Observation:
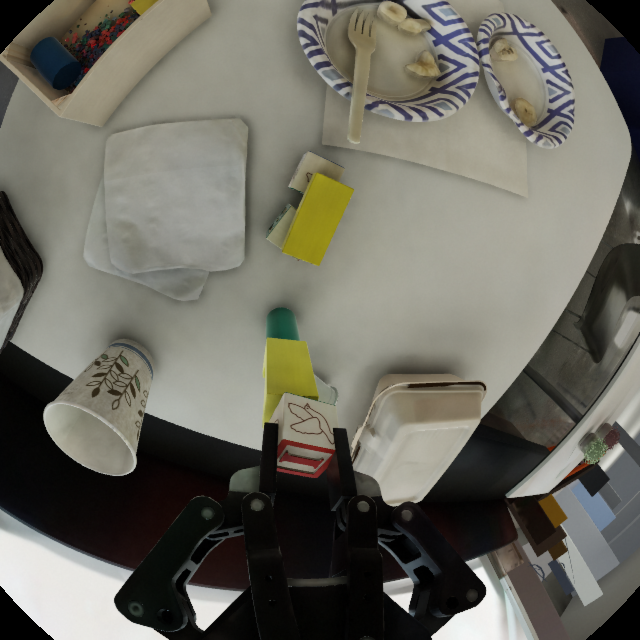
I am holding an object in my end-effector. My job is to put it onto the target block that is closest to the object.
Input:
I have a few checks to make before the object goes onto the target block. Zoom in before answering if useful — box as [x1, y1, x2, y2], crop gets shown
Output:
[230, 340, 350, 460]
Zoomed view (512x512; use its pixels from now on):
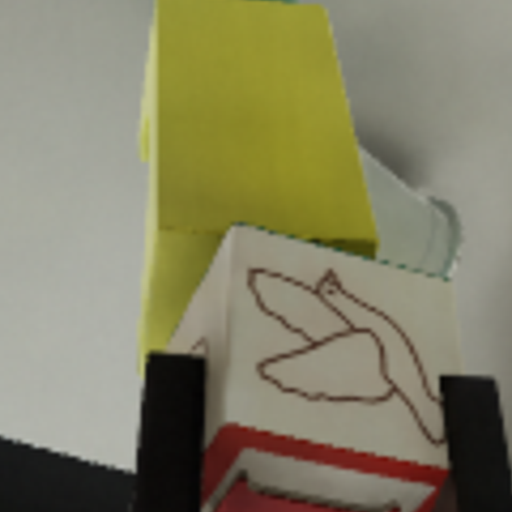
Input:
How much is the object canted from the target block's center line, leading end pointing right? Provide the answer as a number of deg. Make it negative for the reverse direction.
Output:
6.5
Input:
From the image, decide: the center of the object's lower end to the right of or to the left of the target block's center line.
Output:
right
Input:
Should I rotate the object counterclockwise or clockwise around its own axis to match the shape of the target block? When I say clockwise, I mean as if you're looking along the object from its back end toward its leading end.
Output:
counterclockwise
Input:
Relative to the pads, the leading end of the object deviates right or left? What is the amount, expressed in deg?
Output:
right, 1.3°
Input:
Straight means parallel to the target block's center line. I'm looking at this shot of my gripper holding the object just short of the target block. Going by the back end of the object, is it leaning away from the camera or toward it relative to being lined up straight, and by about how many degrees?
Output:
Away from the camera, 4.0°
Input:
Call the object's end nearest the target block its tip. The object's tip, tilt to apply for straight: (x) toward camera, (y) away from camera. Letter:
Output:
y
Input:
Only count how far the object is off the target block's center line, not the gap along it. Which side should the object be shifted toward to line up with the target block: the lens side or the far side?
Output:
the far side
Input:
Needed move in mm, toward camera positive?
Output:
-3.0 mm
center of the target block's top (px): (254, 316)
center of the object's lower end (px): (302, 322)
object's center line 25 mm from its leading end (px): (304, 482)
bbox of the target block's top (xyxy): [136, 228, 382, 390]
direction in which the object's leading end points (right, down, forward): [-0.05, -0.52, 0.85]
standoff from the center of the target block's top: 5.1 mm
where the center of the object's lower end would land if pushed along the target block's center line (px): (298, 295)
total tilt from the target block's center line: 7.6°
